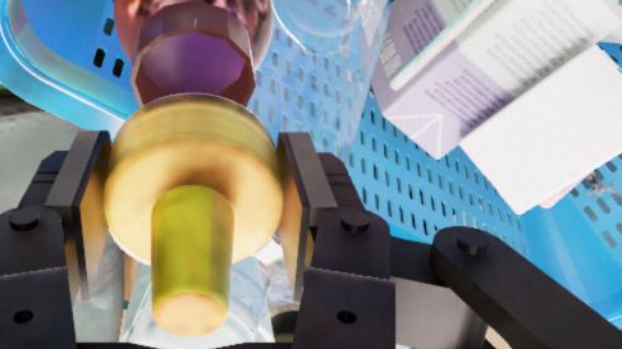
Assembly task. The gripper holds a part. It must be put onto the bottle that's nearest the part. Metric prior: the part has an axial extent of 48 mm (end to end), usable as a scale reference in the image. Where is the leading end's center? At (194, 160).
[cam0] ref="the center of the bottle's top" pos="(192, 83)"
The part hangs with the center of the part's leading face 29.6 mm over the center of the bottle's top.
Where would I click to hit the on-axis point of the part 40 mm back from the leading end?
(190, 284)
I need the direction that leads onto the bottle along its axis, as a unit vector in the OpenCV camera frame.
[-0.02, -0.68, 0.73]
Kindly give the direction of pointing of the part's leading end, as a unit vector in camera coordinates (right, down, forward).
[-0.01, -0.64, 0.77]
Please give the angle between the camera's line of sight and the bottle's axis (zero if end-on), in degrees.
34°
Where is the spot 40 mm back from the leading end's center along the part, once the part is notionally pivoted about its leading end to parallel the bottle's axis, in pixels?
(193, 291)
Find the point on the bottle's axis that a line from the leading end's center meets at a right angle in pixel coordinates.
(191, 152)
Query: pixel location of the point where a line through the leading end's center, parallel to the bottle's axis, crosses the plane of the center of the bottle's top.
(194, 90)
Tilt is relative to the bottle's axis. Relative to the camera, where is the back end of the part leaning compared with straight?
Toward the camera
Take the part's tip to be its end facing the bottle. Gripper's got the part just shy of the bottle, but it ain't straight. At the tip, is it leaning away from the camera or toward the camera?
Away
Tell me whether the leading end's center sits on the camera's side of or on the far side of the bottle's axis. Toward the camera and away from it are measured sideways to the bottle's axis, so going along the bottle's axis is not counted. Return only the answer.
Far side
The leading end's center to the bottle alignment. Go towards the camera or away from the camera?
Towards
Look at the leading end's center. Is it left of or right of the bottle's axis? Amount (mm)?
Right, 0.6 mm
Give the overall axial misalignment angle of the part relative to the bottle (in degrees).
3°
